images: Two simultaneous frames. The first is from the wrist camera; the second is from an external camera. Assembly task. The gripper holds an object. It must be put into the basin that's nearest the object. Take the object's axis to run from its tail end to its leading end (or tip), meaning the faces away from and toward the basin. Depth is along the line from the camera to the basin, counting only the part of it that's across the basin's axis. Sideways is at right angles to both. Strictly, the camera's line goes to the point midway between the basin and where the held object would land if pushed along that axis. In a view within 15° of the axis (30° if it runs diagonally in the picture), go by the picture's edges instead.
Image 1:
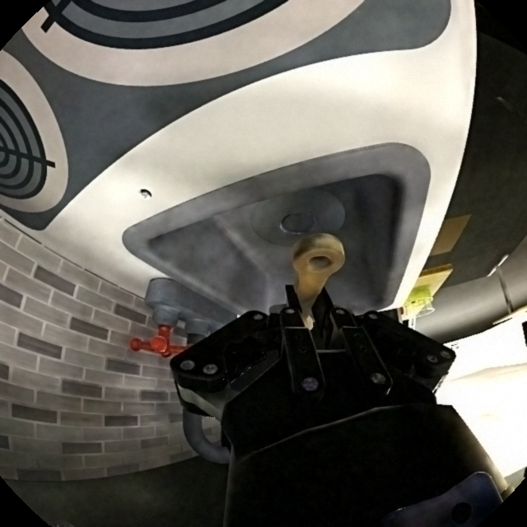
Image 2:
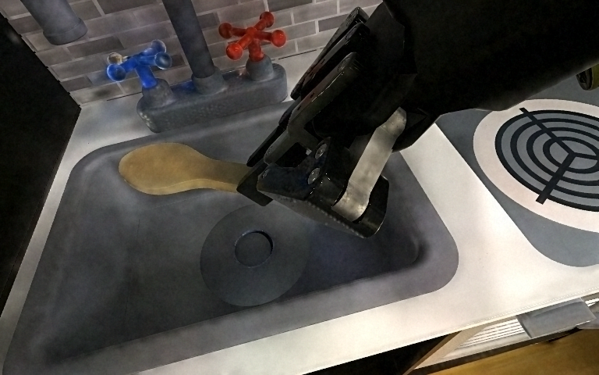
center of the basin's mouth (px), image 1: [301, 288]
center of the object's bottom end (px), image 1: [302, 300]
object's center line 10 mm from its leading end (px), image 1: [303, 311]
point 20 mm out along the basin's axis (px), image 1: [303, 310]
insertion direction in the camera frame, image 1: [0.00, -0.88, 0.47]
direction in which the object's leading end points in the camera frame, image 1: [0.02, -0.81, 0.58]
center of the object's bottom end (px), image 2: [234, 185]
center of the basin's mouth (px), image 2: [226, 199]
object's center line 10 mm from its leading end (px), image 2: [231, 175]
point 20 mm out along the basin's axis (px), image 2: [216, 181]
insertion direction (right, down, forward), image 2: [0.13, 0.61, 0.78]
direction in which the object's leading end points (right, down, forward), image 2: [0.00, 0.61, 0.79]
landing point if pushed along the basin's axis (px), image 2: [240, 198]
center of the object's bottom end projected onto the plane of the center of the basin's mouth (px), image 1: [301, 283]
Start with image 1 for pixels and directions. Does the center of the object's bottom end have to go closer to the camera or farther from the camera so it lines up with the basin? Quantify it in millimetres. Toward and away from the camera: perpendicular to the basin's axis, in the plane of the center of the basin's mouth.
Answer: farther, 10.2 mm
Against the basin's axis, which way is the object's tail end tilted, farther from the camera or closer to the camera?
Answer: closer
